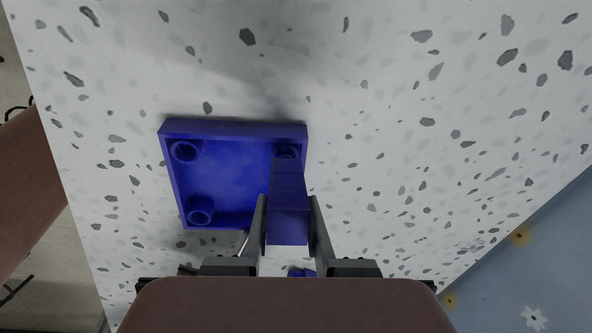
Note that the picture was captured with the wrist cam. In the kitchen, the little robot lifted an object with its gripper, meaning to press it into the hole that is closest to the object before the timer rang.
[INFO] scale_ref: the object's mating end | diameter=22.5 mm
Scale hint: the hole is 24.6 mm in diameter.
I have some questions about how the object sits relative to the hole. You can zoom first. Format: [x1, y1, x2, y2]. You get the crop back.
[210, 120, 330, 240]
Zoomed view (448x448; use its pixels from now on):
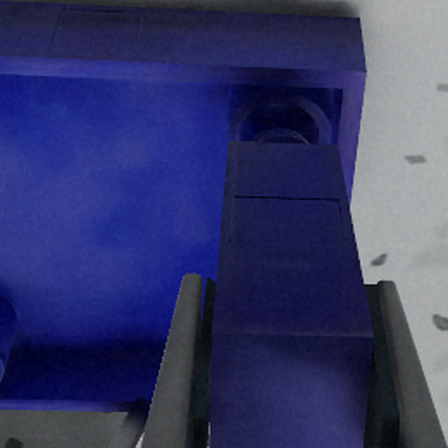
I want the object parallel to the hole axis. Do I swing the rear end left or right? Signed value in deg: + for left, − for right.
1
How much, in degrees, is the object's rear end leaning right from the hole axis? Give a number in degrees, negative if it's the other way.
1
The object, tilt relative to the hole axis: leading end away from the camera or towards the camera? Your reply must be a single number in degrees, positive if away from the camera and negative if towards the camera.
17
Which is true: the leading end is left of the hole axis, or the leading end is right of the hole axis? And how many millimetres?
Left, 0.1 mm
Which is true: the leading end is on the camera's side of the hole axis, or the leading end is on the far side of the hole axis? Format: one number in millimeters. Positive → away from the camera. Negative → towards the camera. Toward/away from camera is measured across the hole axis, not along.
-2.2
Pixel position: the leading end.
[279, 159]
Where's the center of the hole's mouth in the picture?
[279, 136]
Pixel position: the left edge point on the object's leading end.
[244, 159]
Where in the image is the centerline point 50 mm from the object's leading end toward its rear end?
[282, 231]
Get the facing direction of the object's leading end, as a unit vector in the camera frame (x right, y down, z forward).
[-0.05, -0.38, 0.92]
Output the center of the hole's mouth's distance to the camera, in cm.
32.4 cm
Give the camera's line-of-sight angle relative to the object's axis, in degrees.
21 degrees
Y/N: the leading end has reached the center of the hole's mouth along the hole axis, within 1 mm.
No
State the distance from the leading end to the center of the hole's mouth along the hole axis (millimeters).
14.4 mm
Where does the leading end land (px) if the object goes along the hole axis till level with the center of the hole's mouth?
[279, 130]
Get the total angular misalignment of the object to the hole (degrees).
17 degrees
